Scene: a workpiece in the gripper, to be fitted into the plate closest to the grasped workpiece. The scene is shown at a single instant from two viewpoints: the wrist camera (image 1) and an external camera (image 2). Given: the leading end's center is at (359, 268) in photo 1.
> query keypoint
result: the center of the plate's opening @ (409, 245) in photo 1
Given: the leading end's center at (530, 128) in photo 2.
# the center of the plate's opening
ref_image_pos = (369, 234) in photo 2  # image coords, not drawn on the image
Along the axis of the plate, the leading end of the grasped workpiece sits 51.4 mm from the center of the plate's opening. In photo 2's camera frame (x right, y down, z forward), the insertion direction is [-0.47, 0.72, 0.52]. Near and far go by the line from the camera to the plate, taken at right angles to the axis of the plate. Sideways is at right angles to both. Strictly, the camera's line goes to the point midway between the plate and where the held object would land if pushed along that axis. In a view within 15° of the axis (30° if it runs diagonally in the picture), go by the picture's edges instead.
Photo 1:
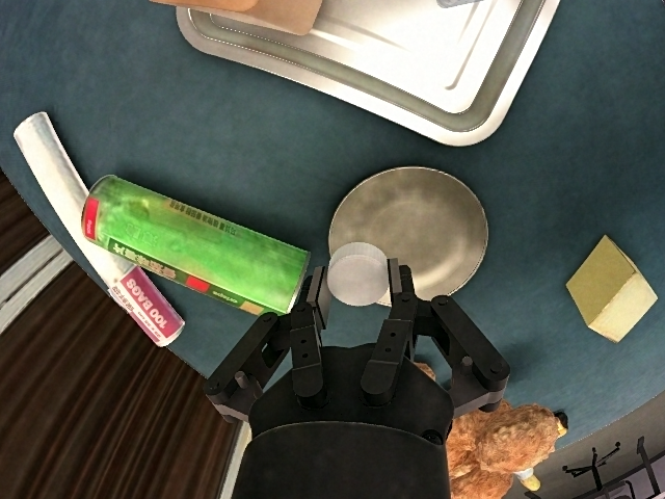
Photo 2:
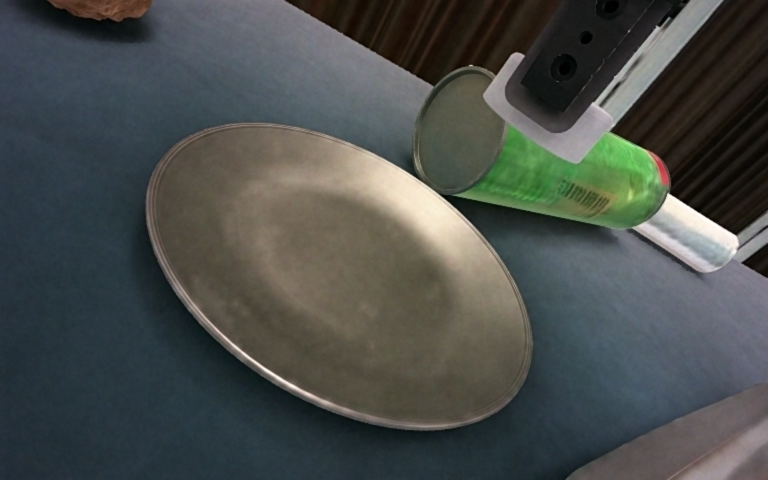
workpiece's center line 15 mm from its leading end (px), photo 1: (358, 281)
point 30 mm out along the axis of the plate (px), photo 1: (413, 266)
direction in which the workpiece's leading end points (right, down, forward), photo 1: [0.11, -0.50, 0.86]
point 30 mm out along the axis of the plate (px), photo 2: (413, 163)
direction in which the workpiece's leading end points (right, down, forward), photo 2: [-0.48, 0.71, 0.52]
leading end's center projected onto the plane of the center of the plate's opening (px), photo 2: (448, 236)
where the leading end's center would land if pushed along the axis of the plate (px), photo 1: (361, 231)
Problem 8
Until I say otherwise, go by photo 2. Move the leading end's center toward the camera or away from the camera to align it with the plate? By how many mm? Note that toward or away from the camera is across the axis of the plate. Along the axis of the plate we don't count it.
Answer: toward, 34.0 mm
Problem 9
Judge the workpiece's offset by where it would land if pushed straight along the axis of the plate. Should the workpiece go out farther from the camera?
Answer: No
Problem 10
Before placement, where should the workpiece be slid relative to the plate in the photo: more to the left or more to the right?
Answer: It should be slid more to the left.
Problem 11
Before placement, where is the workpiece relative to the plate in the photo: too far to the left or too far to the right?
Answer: It's too far to the right.
